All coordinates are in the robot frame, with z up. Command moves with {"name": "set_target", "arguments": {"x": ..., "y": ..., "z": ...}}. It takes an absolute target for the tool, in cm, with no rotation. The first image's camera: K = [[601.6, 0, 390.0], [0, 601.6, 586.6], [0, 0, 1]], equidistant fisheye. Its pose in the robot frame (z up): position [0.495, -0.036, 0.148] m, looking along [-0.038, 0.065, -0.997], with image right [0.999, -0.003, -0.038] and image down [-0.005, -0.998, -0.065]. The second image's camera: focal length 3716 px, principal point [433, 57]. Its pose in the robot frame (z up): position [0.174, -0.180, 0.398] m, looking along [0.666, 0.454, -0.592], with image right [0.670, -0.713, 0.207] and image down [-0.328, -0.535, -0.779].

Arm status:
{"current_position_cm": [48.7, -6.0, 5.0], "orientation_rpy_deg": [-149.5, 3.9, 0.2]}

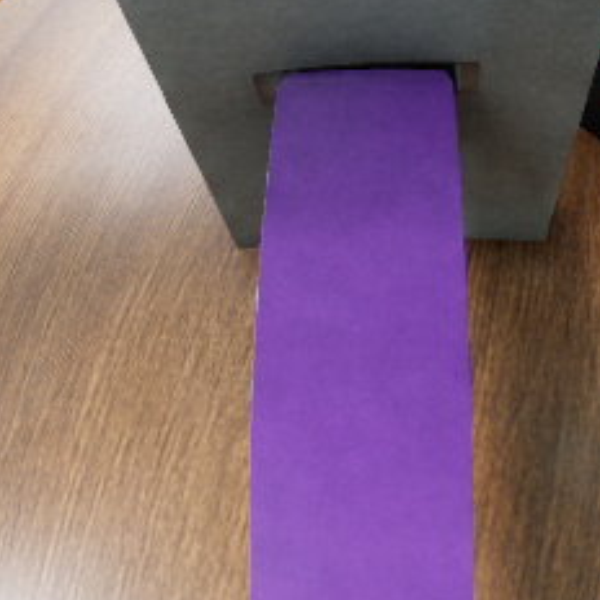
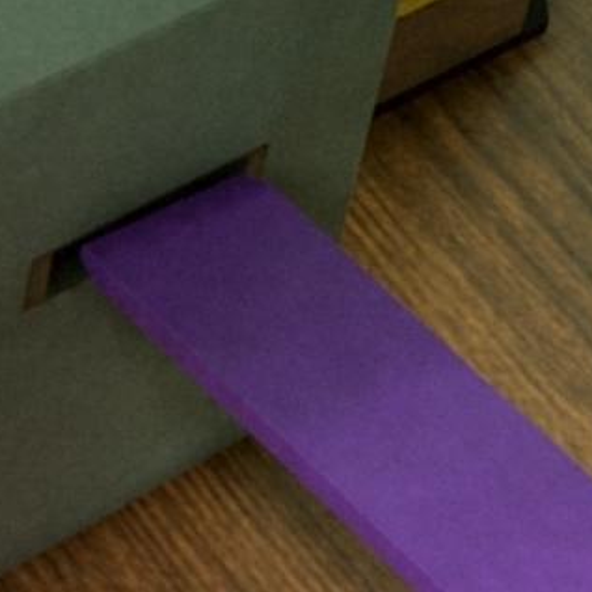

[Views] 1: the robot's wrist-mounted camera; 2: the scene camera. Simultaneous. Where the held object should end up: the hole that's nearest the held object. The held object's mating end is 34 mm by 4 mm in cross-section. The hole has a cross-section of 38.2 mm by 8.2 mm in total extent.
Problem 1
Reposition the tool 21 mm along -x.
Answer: {"name": "set_target", "arguments": {"x": 46.6, "y": -6.0, "z": 5.0}}
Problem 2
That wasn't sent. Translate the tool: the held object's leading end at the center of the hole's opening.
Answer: {"name": "set_target", "arguments": {"x": 48.7, "y": -5.8, "z": 4.6}}
